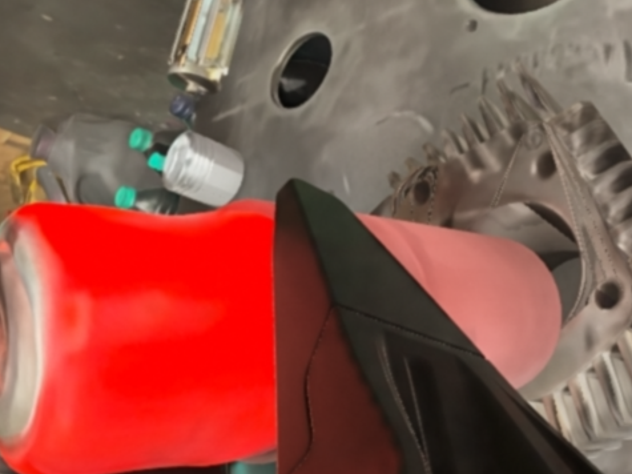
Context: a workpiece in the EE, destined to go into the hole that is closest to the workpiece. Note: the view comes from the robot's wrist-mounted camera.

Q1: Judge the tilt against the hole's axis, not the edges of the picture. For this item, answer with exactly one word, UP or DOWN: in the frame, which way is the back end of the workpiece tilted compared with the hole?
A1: DOWN

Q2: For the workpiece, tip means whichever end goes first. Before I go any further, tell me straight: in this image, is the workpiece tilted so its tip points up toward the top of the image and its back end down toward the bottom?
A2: Yes

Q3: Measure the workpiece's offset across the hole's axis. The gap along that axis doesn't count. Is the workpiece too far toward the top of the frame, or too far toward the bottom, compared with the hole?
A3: Too far toward the bottom

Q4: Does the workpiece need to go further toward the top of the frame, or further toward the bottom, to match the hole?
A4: Further toward the top

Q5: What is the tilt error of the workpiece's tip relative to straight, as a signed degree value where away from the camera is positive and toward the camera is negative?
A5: +6°
